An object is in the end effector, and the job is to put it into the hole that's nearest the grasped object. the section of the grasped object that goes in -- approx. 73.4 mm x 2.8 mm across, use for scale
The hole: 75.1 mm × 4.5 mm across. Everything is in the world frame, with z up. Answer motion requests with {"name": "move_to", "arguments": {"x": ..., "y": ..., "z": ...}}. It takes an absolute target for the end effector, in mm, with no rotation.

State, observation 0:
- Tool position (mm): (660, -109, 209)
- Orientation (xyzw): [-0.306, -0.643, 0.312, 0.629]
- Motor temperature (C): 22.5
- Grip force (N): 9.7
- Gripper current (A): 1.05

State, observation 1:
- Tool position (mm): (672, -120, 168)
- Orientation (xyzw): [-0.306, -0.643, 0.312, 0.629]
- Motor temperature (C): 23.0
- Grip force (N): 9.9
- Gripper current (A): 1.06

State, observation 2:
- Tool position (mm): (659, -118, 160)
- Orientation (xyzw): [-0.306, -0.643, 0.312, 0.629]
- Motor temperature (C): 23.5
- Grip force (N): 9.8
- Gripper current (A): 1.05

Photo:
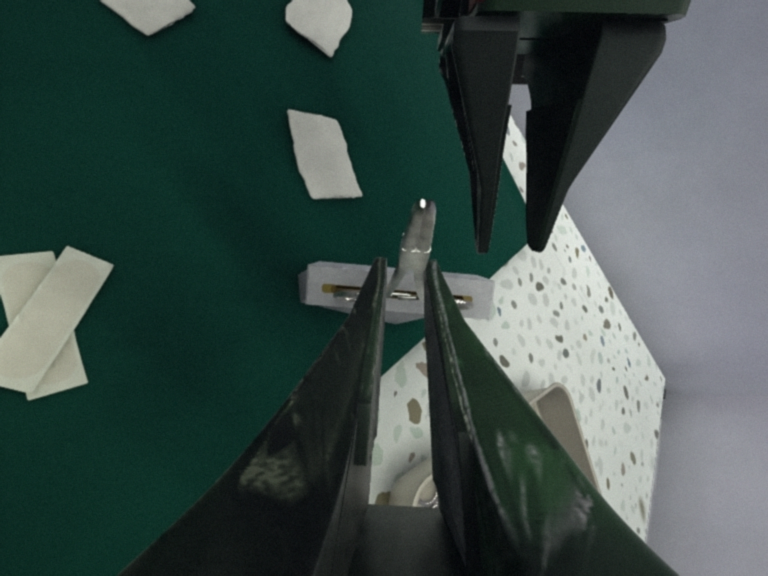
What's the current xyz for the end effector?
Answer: (659, -118, 160)
